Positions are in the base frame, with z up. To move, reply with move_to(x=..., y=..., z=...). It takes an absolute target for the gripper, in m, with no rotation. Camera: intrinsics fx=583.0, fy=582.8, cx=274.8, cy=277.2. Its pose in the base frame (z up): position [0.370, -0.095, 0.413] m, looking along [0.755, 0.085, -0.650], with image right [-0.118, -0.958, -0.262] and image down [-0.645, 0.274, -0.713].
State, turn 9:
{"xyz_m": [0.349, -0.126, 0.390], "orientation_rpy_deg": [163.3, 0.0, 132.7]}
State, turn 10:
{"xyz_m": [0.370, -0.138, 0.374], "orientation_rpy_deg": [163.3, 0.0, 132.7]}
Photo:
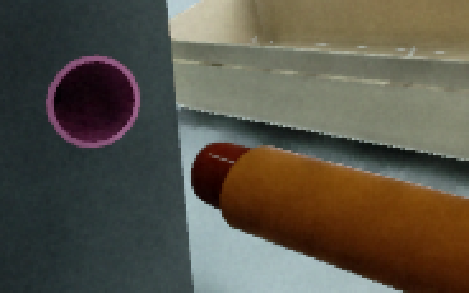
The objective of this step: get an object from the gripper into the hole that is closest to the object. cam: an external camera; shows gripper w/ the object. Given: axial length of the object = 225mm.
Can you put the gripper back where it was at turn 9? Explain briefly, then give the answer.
Now at [0.370, -0.138, 0.374]
Move by [-0.021, 0.012, 0.016]
x: 0.370 - 0.021 = 0.349
y: -0.138 + 0.012 = -0.126
z: 0.374 + 0.016 = 0.390
So: move_to(x=0.349, y=-0.126, z=0.390)
